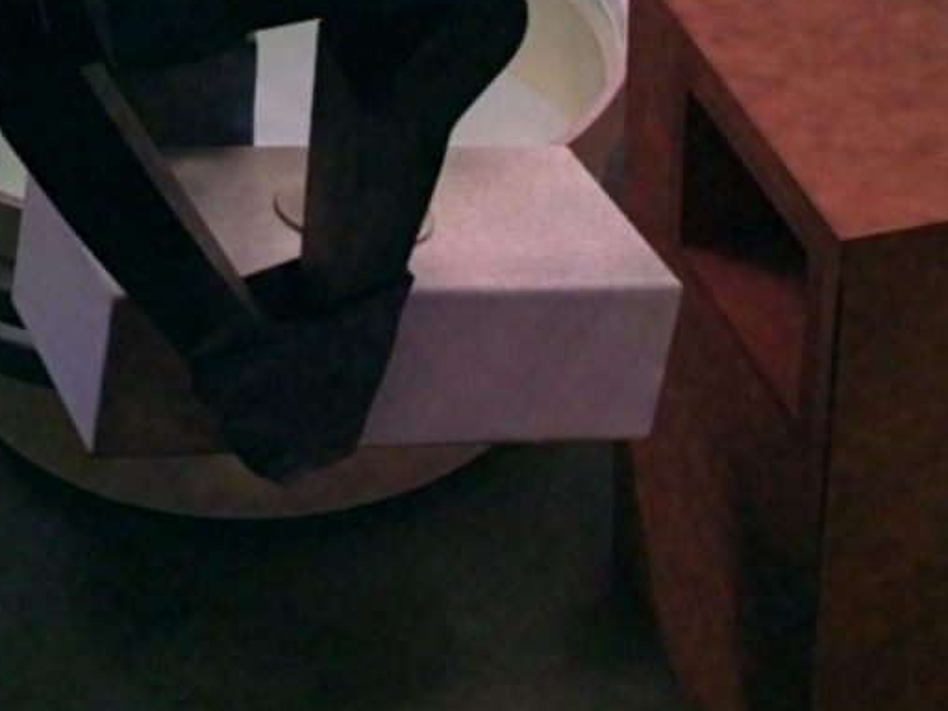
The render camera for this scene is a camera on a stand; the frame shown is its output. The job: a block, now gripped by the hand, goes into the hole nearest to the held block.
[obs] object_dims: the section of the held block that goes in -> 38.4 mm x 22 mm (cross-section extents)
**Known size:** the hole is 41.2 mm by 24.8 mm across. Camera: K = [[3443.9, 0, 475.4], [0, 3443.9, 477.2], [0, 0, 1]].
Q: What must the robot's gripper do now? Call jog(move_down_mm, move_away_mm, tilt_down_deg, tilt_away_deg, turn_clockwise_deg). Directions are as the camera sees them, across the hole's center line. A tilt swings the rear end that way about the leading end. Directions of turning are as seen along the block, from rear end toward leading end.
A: jog(-2.1, -3.1, 9, 9, 4)

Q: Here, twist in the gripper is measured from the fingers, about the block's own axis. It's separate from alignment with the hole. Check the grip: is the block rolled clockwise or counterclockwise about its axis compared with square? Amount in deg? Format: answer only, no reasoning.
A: counterclockwise, 7°

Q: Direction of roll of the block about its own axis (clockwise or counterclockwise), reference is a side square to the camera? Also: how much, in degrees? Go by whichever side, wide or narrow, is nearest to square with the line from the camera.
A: clockwise, 29°
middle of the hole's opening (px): (740, 248)
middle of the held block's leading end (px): (609, 289)
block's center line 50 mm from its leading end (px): (233, 296)
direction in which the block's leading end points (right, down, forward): [0.92, -0.04, 0.39]
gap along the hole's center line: 17.1 mm
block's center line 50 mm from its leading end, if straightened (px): (224, 360)
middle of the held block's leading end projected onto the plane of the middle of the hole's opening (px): (735, 265)
